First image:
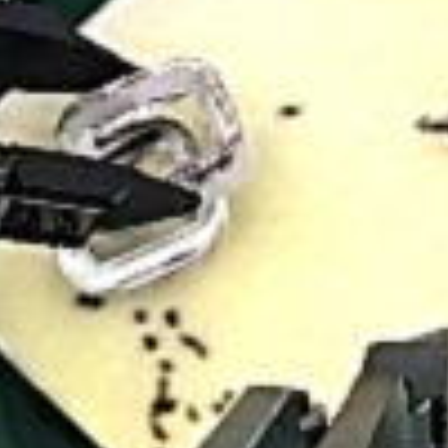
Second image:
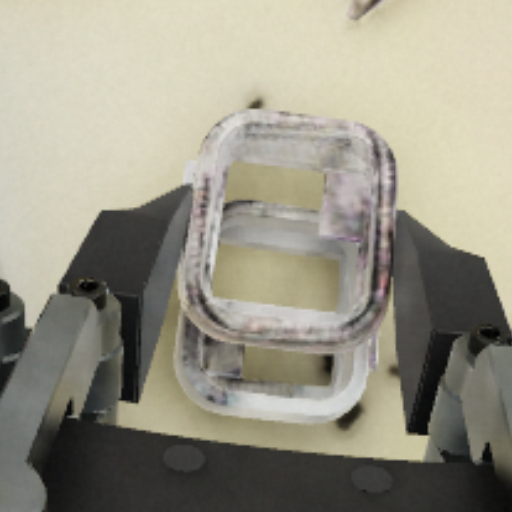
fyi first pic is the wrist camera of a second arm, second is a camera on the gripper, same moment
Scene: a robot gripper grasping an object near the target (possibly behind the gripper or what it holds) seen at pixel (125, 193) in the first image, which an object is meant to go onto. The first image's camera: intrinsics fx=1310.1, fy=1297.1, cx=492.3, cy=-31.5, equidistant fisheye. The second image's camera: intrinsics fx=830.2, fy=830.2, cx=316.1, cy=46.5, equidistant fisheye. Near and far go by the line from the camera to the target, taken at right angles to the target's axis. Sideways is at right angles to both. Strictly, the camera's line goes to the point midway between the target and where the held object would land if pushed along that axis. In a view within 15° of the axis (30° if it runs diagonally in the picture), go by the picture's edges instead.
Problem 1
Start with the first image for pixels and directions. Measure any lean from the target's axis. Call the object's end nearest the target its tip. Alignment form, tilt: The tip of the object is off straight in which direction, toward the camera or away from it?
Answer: The tip is off straight by 7° toward the camera.
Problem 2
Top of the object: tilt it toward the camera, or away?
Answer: Toward
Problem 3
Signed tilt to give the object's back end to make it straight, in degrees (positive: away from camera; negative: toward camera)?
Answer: -7°
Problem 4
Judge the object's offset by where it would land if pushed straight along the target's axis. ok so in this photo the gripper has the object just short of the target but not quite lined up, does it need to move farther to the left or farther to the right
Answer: farther to the left
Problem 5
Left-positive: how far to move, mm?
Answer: 13.0 mm
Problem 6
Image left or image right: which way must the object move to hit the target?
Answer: Image left
